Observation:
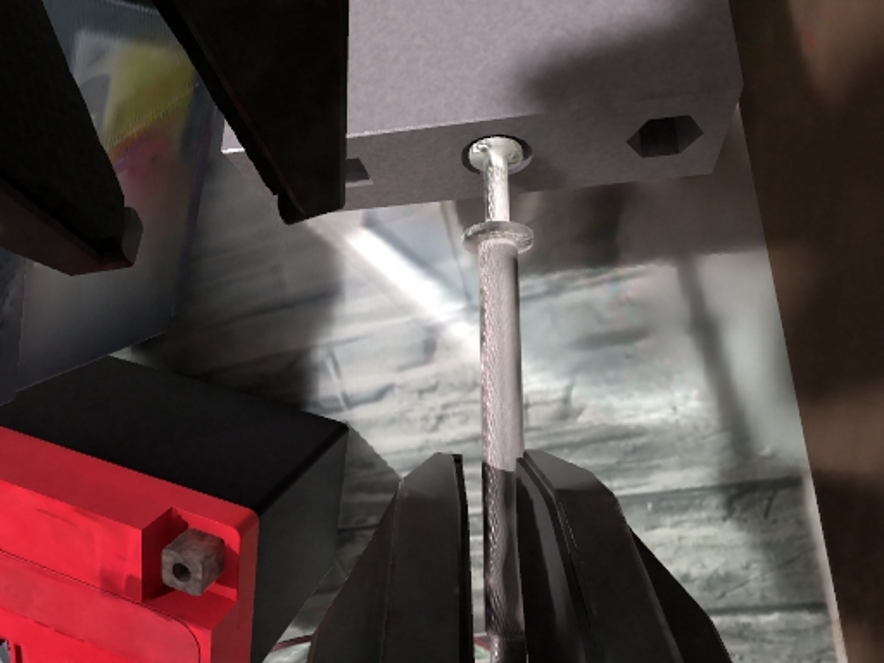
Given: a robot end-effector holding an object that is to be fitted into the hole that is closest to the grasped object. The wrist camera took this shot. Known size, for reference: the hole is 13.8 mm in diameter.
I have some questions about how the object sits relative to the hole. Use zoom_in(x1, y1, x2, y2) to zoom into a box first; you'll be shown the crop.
zoom_in(280, 50, 650, 420)
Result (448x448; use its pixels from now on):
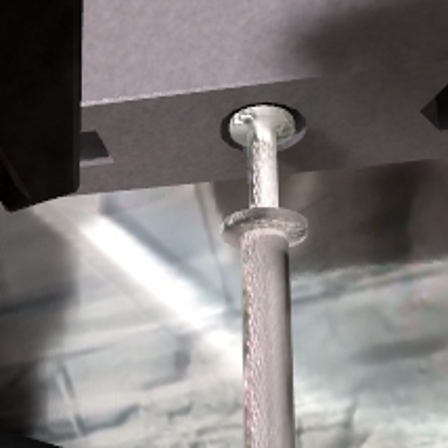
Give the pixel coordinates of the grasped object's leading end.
[261, 123]
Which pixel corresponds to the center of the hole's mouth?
[262, 129]
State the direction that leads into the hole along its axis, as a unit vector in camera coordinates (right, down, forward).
[0.00, -0.95, 0.32]
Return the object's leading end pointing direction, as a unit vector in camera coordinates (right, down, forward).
[0.00, -0.96, 0.26]
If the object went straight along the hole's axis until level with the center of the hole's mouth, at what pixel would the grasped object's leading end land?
[261, 117]
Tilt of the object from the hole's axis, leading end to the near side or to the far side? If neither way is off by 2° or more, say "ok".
near side
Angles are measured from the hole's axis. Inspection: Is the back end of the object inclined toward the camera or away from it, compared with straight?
The back end is inclined 3.6° away from the camera.
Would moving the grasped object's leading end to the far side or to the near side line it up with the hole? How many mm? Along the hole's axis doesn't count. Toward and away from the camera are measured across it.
3.3 mm to the far side
